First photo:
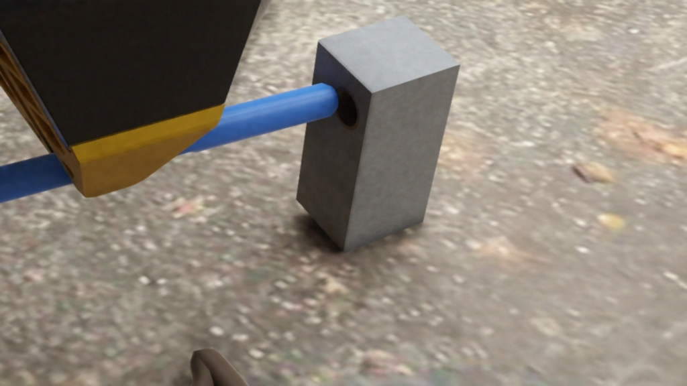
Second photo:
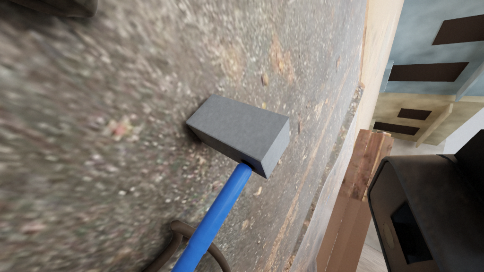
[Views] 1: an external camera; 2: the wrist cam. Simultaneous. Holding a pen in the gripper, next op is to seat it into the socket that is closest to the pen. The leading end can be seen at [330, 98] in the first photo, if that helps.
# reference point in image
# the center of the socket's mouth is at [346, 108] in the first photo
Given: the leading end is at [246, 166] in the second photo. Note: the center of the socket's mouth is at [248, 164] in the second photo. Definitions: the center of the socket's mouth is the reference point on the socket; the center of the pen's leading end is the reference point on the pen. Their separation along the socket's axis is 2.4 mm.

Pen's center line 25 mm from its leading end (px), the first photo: [249, 119]
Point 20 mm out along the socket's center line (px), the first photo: [282, 129]
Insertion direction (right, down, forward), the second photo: [0.56, -0.75, 0.35]
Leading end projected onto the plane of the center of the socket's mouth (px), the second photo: [248, 162]
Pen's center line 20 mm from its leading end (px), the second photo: [225, 200]
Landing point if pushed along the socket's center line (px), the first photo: [338, 96]

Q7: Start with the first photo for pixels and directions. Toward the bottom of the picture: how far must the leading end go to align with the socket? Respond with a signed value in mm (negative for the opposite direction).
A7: +3.8

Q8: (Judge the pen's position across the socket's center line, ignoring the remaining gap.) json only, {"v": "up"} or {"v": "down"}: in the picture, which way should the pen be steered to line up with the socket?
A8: {"v": "down"}

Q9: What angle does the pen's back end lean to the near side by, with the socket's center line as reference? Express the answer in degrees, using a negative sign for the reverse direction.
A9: +1

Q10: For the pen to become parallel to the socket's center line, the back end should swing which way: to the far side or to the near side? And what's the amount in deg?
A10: 1 deg to the far side

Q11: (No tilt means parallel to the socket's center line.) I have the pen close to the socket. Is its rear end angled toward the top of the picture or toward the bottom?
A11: Top

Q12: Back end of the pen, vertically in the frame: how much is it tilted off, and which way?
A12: 3°, up

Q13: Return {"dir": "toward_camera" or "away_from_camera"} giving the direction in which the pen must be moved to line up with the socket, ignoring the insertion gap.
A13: {"dir": "toward_camera"}

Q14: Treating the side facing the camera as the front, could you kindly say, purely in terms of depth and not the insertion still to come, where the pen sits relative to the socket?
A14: Behind it
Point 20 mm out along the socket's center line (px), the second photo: [227, 195]
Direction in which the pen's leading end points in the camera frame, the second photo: [0.52, -0.76, 0.38]
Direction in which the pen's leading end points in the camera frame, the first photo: [0.82, -0.26, 0.52]

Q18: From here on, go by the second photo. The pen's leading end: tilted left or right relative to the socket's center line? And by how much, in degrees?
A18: 2 deg left

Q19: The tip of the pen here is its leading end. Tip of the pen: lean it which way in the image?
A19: Right
